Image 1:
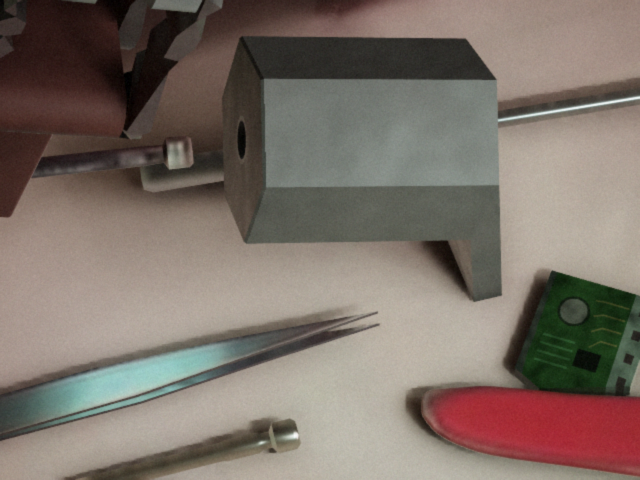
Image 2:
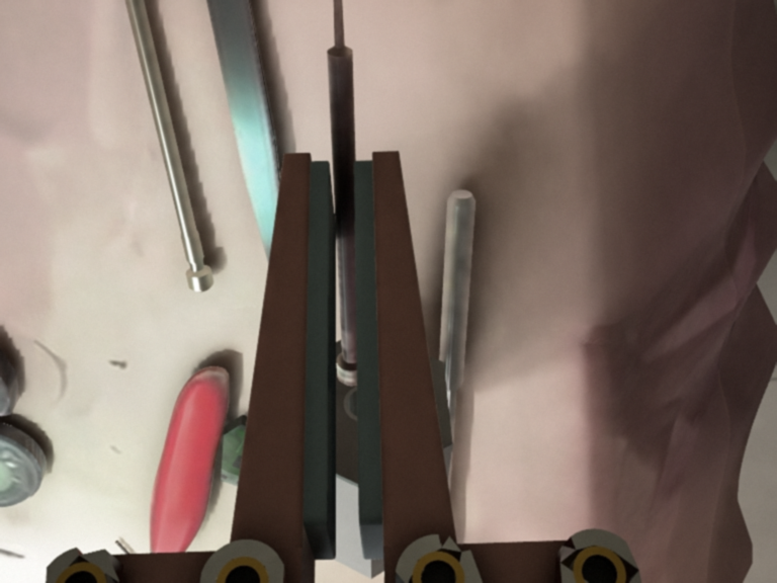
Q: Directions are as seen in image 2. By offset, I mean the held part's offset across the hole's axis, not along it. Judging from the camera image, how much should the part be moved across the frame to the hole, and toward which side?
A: 2.6 mm toward the right
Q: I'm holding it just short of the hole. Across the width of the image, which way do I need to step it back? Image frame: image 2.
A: To the right.
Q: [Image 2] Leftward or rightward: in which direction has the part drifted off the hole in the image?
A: Leftward
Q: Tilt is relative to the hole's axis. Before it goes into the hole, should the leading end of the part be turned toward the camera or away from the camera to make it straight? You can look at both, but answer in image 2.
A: away
